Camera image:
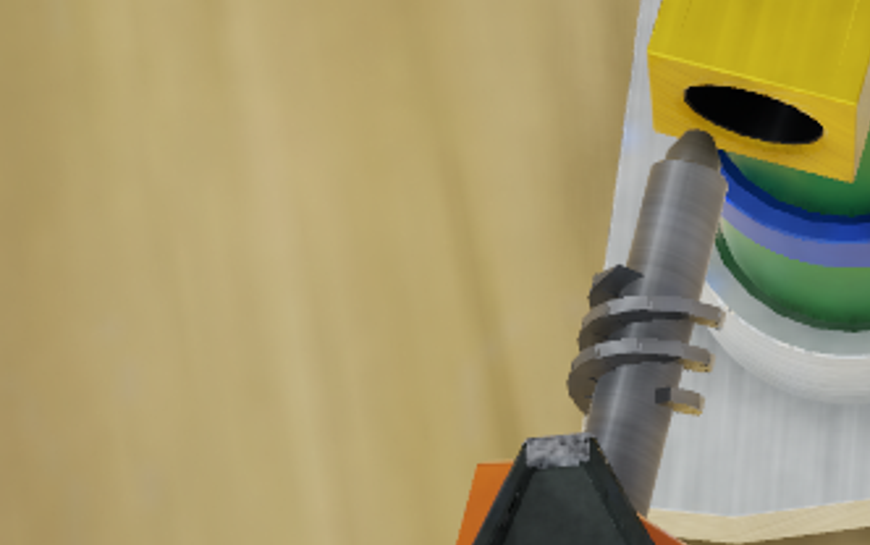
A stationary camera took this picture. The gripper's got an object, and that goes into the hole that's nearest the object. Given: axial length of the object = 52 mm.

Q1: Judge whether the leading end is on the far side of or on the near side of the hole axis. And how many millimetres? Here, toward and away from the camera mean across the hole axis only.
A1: 0.9 mm to the near side
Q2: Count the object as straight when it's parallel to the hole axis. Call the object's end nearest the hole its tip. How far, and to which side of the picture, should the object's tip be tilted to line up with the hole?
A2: 2.9° to the right
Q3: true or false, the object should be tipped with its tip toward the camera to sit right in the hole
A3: true
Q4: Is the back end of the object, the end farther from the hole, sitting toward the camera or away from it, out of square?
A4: Toward the camera
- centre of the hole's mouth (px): (752, 118)
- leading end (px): (700, 133)
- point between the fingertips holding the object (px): (587, 494)
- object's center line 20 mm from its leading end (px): (648, 341)
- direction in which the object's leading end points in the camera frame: [0.22, -0.90, 0.37]
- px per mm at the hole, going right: 11.3
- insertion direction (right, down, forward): [0.27, -0.91, 0.30]
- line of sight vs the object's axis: 67.2 degrees
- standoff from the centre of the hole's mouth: 3.1 mm
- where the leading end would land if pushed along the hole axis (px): (709, 102)
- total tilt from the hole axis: 5.3 degrees
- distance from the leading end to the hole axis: 4.1 mm
